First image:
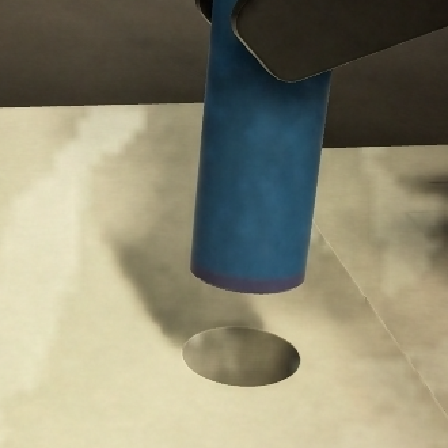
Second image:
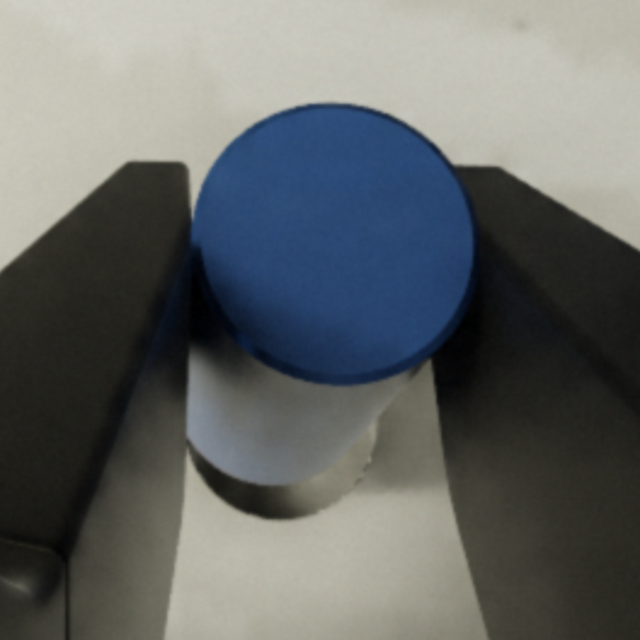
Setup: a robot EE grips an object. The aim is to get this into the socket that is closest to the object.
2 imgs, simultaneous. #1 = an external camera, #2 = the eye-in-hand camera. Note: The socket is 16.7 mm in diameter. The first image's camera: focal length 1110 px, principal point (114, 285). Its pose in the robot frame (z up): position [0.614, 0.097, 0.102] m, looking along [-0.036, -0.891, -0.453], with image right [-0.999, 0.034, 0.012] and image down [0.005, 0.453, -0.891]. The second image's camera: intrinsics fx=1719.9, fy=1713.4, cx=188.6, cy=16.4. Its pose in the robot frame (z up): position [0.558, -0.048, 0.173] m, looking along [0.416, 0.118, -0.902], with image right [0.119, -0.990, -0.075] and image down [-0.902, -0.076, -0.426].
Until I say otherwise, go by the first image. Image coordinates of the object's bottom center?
(246, 274)
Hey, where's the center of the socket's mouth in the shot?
(240, 354)
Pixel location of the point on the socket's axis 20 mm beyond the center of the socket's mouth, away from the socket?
(250, 228)
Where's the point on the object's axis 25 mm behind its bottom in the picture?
(266, 95)
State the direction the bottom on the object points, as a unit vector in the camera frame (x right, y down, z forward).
[-0.06, 0.94, 0.35]
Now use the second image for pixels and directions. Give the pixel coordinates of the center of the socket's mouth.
(280, 421)
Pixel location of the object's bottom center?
(271, 385)
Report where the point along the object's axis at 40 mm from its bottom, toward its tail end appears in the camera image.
(320, 274)
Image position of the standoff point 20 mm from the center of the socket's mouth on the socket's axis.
(273, 366)
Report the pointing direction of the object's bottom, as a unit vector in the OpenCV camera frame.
[-0.03, 0.37, 0.93]
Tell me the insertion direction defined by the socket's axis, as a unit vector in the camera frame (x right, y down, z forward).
[0.08, 0.43, 0.90]
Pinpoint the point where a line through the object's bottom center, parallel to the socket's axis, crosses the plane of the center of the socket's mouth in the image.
(275, 419)
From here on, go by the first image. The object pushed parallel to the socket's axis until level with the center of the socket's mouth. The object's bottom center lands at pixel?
(240, 356)
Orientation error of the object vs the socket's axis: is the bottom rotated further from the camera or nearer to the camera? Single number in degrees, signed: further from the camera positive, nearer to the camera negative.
-7
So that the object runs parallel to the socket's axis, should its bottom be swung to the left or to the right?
Right
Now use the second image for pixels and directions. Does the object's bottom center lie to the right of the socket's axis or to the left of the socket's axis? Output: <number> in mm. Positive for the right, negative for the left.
-0.4
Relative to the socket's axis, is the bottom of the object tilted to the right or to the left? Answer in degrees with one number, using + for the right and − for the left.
-6
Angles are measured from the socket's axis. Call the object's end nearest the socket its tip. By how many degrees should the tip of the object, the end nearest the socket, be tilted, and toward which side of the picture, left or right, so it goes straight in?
6° to the right
